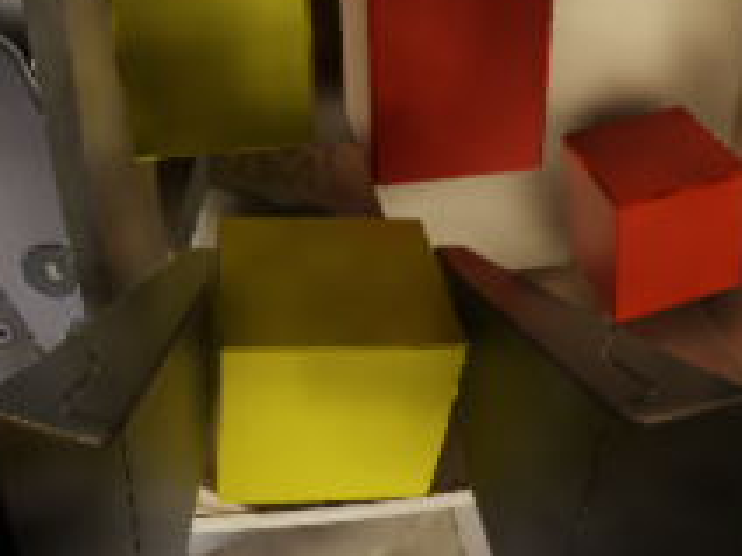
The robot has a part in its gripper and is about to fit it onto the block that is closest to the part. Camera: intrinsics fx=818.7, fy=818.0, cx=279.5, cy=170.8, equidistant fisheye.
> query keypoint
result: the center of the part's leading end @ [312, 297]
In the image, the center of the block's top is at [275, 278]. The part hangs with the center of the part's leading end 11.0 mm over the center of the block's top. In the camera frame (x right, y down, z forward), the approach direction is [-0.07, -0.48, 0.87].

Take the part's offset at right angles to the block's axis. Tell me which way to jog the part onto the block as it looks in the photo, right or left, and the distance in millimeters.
Left, 5.3 millimeters

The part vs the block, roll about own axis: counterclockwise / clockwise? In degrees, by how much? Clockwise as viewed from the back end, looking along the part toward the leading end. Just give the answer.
counterclockwise, 12.8 degrees

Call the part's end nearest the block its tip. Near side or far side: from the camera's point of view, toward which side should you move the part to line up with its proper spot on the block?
Far side

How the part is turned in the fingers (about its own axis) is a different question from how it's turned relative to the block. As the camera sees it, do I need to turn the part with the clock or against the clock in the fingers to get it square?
against
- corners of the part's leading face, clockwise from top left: [217, 215], [421, 216], [392, 364], [213, 367]
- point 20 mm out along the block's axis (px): [284, 360]
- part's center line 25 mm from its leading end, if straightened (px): [332, 416]
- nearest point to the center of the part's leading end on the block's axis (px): [280, 321]
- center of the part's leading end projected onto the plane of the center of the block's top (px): [305, 255]
